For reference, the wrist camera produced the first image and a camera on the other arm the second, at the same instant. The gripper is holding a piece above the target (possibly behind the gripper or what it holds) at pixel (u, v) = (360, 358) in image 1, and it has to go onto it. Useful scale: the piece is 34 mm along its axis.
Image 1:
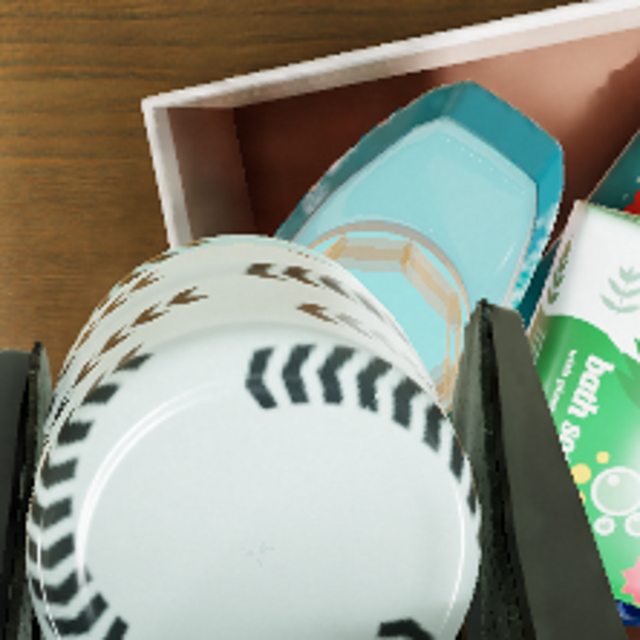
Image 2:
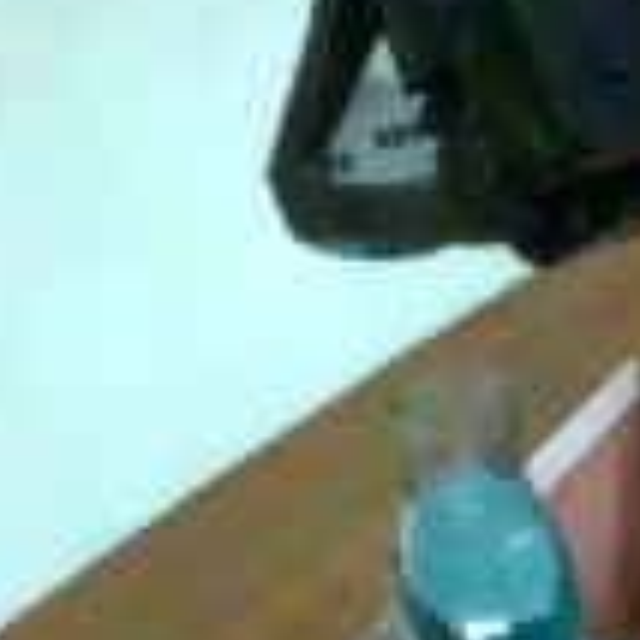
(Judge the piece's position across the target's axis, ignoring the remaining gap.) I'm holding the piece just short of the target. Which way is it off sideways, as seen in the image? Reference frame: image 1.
Left.
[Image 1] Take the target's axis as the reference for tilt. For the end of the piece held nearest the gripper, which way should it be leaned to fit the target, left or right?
left
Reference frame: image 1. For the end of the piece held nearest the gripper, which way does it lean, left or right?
right
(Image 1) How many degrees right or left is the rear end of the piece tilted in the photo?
12° right.
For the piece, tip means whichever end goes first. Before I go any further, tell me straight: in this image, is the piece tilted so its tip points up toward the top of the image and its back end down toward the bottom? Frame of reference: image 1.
Yes
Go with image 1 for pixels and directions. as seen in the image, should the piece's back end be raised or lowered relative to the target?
it should be raised.
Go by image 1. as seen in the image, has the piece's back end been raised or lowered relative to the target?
it's been lowered.
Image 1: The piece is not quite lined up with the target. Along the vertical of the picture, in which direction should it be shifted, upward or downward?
Downward
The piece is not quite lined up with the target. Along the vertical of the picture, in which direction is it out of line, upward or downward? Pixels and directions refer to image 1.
Upward
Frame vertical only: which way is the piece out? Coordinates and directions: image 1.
Toward the top
